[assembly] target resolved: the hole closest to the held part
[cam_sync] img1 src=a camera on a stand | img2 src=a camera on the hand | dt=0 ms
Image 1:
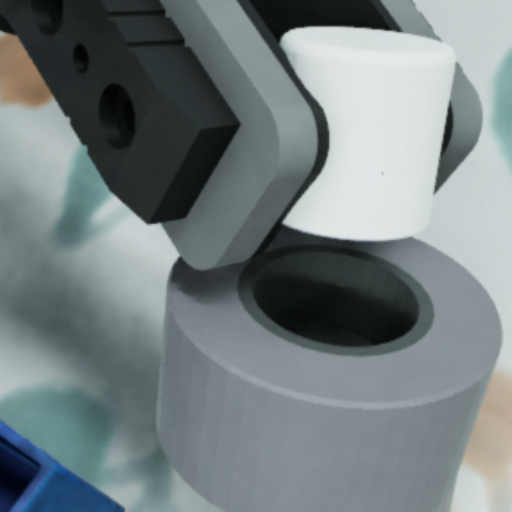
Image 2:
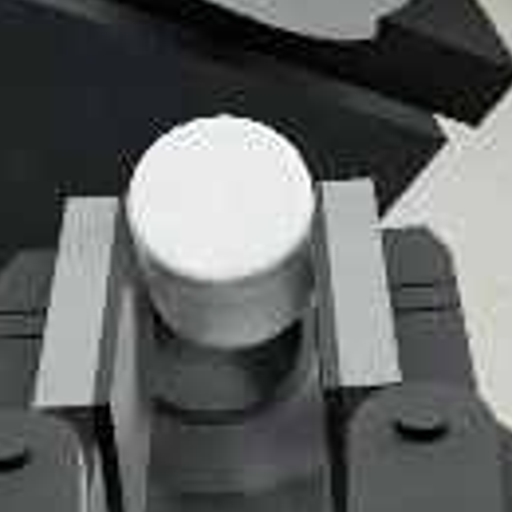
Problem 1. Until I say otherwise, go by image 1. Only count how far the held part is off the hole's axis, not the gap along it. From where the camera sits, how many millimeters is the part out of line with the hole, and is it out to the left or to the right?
0.8 mm, to the left

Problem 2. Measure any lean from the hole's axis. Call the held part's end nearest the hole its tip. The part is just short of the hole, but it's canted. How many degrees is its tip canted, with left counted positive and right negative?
-4°

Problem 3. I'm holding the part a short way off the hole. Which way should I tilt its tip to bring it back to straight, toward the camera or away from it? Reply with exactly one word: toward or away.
away

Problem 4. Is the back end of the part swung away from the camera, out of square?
Yes

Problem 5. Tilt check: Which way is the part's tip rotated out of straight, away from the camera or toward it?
The tip is rotated 11° toward the camera.

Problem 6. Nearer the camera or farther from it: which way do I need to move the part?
Farther from it.
